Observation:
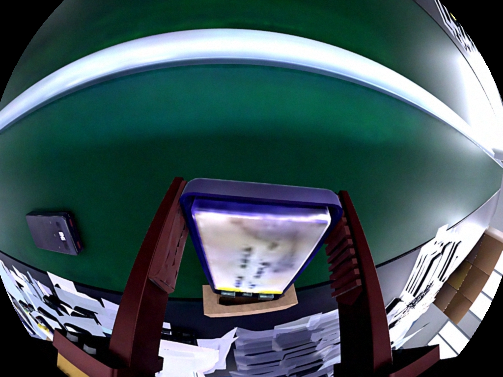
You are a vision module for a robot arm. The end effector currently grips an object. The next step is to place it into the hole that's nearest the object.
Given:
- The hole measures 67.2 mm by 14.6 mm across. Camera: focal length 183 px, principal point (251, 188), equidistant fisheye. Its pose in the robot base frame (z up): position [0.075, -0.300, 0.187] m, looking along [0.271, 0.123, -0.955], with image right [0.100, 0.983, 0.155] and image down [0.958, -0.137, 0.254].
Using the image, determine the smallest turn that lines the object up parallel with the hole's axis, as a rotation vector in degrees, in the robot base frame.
[1, 4, 0]
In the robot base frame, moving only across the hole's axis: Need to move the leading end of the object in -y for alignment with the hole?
no
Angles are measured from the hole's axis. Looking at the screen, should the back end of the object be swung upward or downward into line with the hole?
downward
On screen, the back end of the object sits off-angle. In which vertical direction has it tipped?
Up
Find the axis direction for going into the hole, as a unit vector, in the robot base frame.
[0.84, -0.08, -0.53]
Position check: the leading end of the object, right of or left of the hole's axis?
left
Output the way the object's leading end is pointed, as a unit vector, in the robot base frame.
[0.88, -0.09, -0.47]
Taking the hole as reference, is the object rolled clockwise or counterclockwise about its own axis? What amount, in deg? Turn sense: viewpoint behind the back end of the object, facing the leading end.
11 deg clockwise
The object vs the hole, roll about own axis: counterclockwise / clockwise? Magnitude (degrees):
11 deg clockwise
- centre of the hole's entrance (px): (251, 296)
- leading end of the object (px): (246, 294)
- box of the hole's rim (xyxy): [216, 286, 284, 305]
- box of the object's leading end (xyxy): [216, 285, 276, 300]
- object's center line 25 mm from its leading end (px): (248, 287)
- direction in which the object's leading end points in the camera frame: [-0.07, 0.74, 0.67]
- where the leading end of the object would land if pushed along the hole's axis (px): (246, 294)
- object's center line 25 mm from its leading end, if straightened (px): (248, 289)
